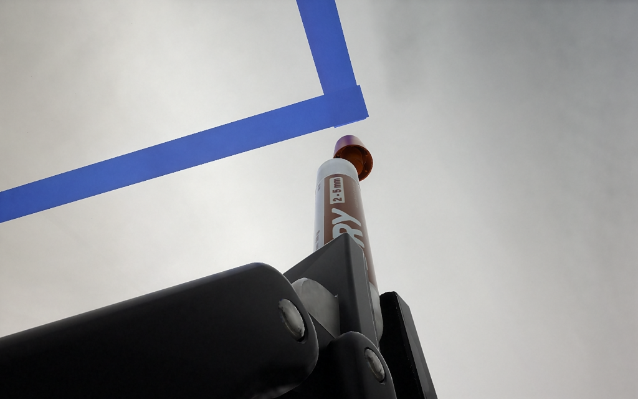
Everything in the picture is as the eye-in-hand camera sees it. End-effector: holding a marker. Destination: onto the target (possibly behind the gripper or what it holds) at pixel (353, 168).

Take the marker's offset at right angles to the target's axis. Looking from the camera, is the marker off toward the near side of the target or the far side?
Near side

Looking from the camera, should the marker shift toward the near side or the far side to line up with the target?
Far side

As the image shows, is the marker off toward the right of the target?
No
